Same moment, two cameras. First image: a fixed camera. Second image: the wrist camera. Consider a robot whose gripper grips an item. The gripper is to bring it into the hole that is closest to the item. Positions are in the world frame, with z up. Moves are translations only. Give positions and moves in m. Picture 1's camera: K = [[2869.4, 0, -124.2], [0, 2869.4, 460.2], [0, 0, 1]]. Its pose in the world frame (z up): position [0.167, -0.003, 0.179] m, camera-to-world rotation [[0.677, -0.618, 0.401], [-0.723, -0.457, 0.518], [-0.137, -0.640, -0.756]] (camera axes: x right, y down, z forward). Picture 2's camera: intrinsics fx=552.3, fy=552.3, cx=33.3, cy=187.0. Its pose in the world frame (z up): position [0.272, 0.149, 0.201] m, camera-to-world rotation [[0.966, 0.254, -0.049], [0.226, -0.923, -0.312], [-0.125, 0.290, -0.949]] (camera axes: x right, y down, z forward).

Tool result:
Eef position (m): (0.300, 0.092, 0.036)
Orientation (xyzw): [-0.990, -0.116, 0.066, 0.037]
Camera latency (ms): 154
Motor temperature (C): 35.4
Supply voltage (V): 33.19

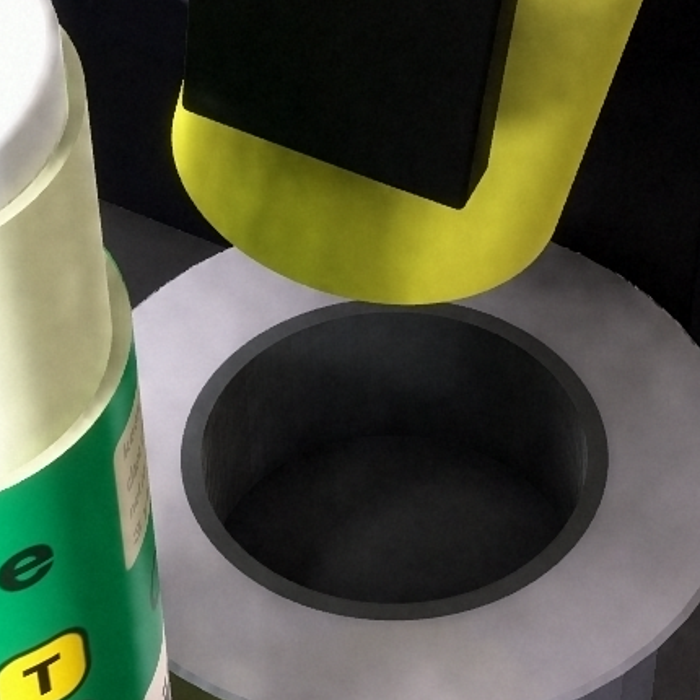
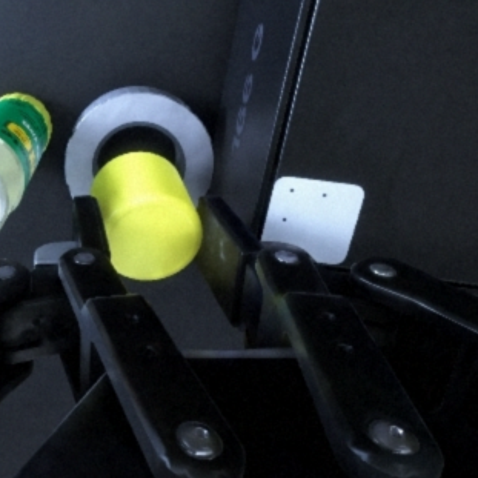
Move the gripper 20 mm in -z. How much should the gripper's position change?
(0.000, 0.000, -0.020)

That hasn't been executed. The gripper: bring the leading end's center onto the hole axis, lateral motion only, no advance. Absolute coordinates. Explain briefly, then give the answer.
Now at (0.300, 0.092, 0.036)
Move by (0.003, 0.000, 0.000)
x: 0.300 + 0.003 = 0.303
y: 0.092 + 0.000 = 0.092
z: 0.036 + 0.000 = 0.036
Answer: (0.303, 0.092, 0.036)
